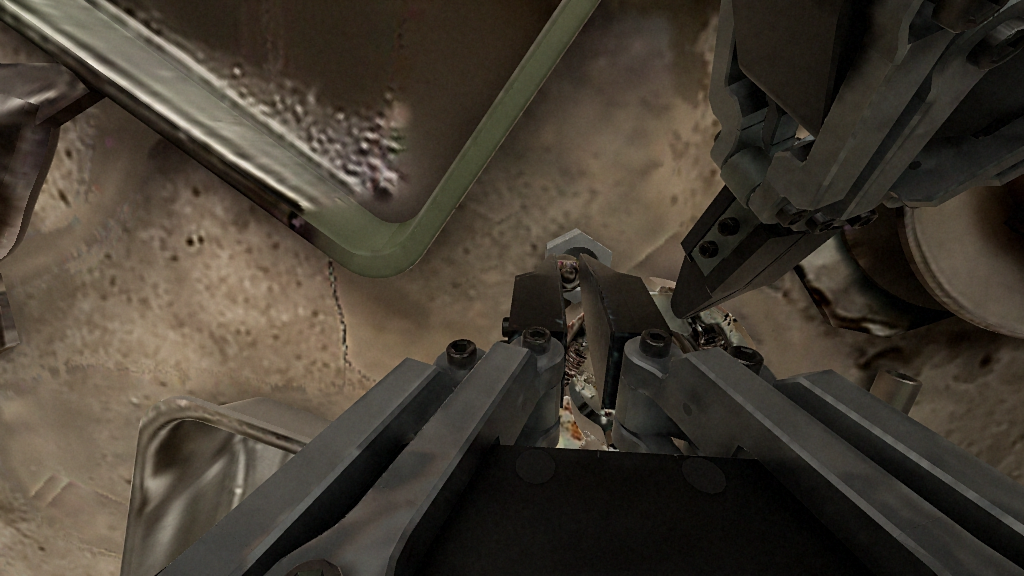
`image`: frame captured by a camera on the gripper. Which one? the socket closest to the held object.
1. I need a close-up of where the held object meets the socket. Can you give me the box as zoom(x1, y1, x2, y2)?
zoom(500, 210, 630, 340)
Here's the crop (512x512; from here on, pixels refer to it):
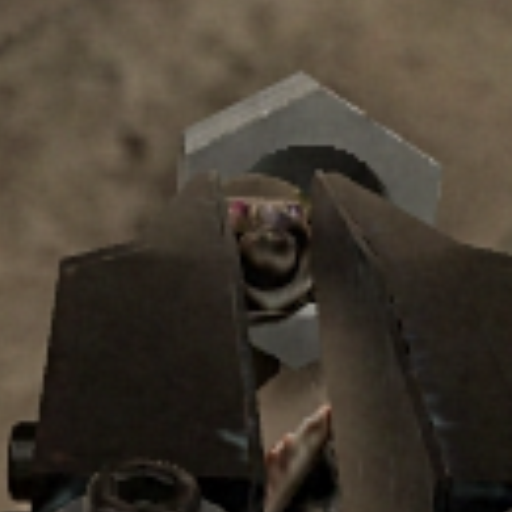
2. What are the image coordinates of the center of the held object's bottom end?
[251, 251]
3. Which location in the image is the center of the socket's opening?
[307, 232]
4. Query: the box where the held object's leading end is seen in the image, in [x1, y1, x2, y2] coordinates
[174, 174, 327, 327]
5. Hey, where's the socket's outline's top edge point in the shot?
[311, 144]
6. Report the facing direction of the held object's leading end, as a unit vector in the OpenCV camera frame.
[-0.02, -0.12, 0.99]
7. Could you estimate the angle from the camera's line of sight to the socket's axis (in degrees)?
12°
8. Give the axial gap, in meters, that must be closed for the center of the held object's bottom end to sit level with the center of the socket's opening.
Can't tell exactly when looking along the axis: about 0.007 to 0.024 m. A side view would help.
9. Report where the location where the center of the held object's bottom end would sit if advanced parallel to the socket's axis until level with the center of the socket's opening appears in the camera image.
[237, 216]
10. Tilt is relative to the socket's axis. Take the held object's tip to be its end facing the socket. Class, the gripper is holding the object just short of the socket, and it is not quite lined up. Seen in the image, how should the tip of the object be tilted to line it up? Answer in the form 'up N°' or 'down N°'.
up 7°
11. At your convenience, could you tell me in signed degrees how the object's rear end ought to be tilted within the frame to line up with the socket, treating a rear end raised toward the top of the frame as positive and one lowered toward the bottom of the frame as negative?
-7°
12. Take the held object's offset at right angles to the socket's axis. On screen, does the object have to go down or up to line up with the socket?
Down
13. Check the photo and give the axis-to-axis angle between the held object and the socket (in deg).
8°
